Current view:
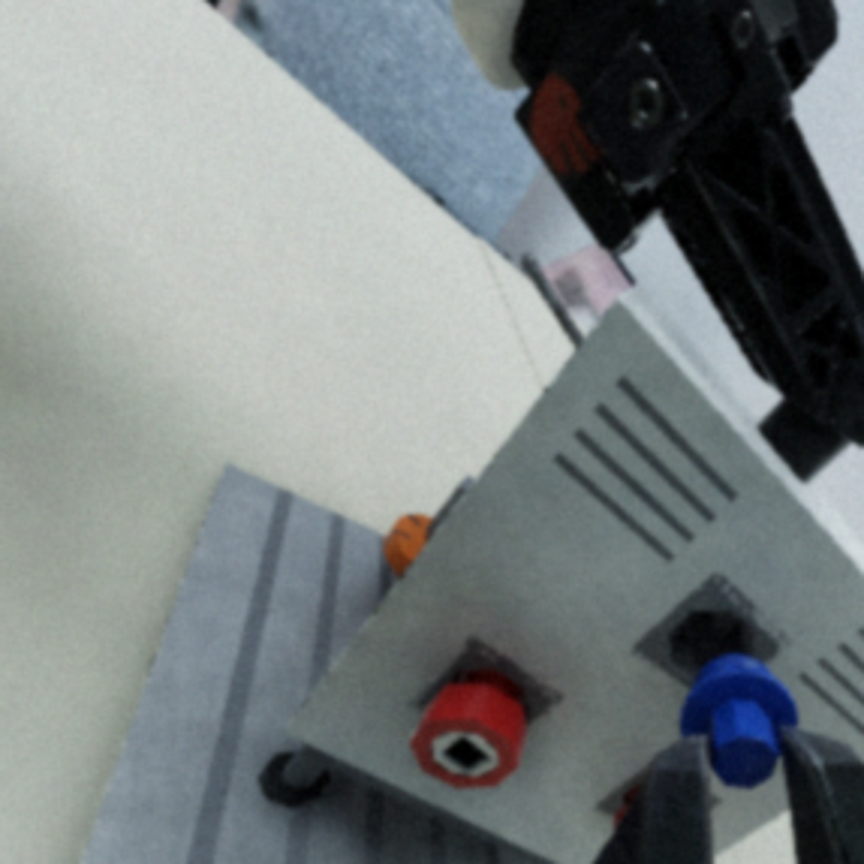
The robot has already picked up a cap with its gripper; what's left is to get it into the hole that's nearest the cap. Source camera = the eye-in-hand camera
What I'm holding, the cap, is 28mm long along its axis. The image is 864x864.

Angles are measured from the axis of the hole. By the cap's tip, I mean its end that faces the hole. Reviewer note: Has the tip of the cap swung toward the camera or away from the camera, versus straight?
The tip has swung 10° away from the camera.
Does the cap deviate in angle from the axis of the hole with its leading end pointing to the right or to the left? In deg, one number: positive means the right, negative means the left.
+1
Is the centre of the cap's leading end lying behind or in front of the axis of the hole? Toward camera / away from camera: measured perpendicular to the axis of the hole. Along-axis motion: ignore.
behind
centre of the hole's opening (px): (709, 646)
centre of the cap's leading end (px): (732, 687)
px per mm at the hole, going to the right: 4.2
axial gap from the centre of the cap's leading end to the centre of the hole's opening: 13 mm
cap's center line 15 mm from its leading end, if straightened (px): (741, 734)
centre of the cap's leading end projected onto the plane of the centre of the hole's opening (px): (726, 653)
